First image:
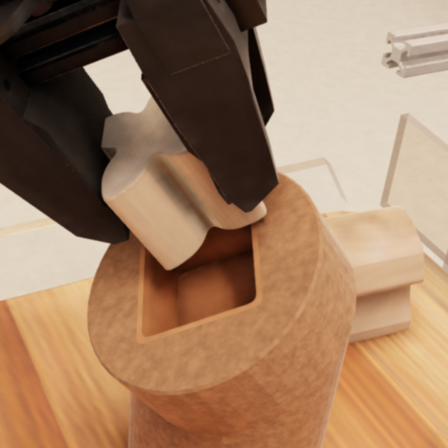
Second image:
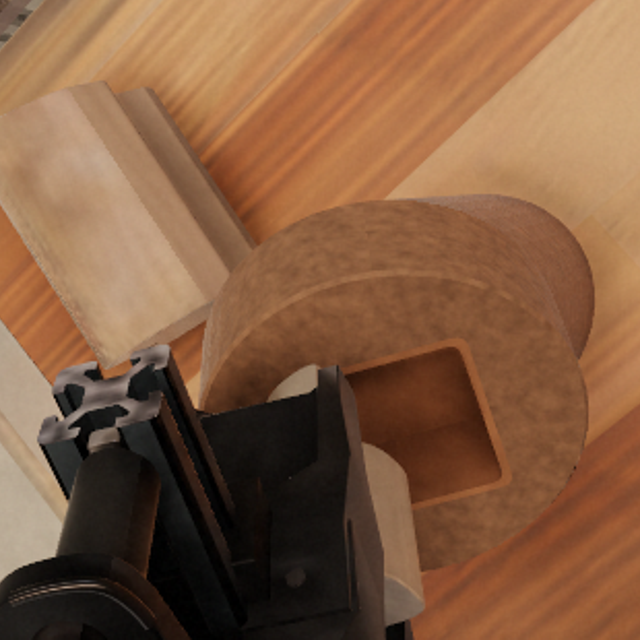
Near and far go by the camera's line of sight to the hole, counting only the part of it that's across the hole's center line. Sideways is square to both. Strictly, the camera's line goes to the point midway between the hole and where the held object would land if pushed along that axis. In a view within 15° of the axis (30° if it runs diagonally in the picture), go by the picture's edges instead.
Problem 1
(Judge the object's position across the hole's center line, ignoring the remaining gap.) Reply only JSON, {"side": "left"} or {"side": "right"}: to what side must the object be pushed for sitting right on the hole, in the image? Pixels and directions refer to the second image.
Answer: {"side": "right"}
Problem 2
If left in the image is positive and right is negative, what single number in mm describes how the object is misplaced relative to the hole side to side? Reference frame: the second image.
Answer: +14.5 mm
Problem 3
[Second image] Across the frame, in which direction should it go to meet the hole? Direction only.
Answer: right
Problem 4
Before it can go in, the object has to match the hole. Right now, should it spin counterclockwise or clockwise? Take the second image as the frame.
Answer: clockwise
